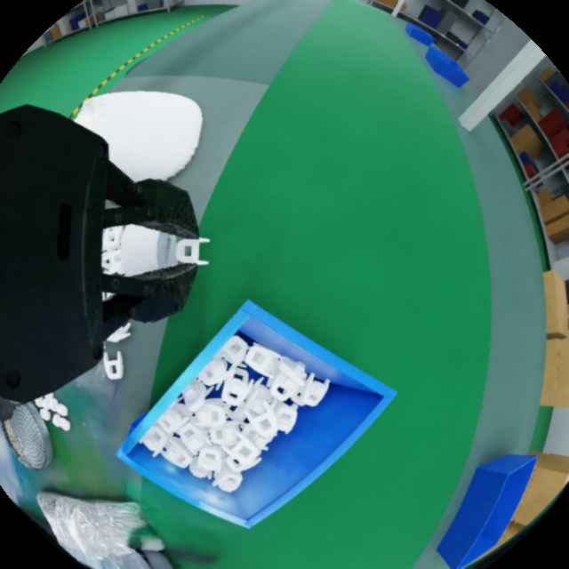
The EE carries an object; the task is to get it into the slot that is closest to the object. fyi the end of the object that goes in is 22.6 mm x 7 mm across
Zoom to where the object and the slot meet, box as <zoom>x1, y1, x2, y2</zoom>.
<zoom>110, 200, 210, 300</zoom>
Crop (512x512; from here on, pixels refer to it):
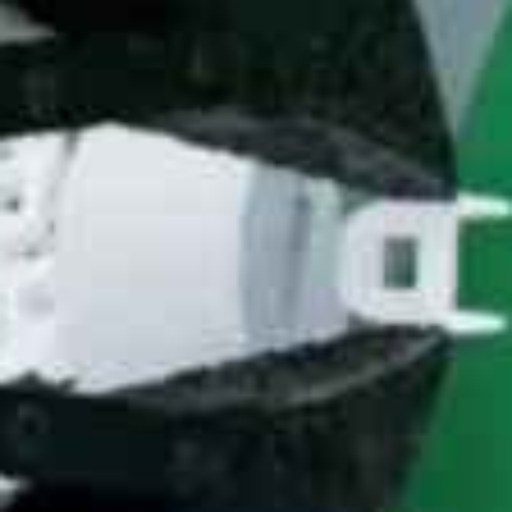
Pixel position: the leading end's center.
[347, 261]
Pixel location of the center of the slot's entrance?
[295, 257]
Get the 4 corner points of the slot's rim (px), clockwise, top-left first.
[298, 180], [314, 203], [293, 334], [276, 316]
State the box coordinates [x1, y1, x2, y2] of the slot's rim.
[276, 180, 314, 334]
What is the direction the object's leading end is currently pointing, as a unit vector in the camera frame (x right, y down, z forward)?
[-0.99, -0.07, 0.12]
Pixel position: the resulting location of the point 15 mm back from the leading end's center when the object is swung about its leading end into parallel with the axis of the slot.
[430, 264]
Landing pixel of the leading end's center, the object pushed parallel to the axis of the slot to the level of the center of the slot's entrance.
[266, 259]
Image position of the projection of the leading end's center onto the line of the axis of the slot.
[371, 259]
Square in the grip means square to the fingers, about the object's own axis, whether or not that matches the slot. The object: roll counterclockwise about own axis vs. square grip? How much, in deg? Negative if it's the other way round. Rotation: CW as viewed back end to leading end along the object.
-2
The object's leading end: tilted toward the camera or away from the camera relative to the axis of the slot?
Away
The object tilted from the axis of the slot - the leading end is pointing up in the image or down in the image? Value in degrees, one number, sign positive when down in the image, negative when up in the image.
1
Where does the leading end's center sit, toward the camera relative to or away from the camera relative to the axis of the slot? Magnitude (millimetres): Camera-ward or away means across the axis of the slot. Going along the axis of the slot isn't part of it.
Can't tell exactly from this view: probably between 24.0 mm toward and 12.0 mm toward. A closer look or another angle would help.
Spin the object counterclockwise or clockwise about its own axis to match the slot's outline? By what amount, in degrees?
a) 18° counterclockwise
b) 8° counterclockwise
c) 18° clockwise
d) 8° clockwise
c
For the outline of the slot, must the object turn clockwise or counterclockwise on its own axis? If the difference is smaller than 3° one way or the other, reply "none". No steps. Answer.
Clockwise
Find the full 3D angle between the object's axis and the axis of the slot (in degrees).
16
